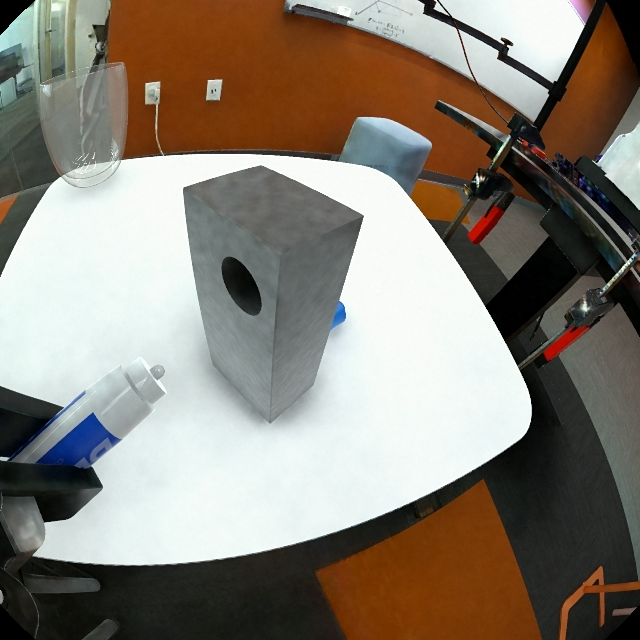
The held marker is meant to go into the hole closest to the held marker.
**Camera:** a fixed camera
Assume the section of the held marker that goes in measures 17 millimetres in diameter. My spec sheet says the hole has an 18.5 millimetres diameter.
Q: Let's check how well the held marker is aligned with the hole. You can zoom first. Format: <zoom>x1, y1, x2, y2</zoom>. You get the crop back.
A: <zoom>0, 160, 330, 490</zoom>
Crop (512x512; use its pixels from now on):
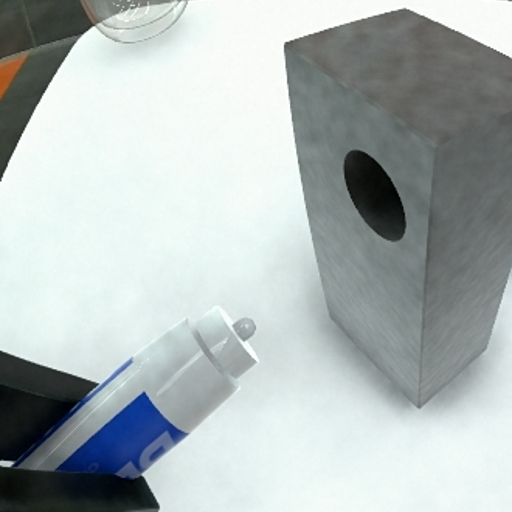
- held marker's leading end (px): x=253, y=321
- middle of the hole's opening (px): x=372, y=196
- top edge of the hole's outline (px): x=347, y=153
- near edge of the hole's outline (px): x=392, y=182
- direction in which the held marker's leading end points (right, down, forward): [0.70, -0.56, 0.45]
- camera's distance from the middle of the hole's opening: 8.4 cm
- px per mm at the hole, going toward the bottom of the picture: 5.5
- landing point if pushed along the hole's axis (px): x=376, y=240
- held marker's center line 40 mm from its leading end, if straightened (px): x=84, y=444
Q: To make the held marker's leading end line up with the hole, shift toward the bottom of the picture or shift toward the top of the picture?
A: up
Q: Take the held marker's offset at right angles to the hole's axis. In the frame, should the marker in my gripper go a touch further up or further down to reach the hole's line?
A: up
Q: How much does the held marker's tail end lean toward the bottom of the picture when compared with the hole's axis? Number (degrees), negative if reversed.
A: +3
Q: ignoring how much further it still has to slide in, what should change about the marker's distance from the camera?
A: make it closer
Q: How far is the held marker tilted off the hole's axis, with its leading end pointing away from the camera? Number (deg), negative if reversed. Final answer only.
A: -8
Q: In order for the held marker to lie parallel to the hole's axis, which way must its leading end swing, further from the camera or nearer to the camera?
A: further
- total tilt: 9 degrees
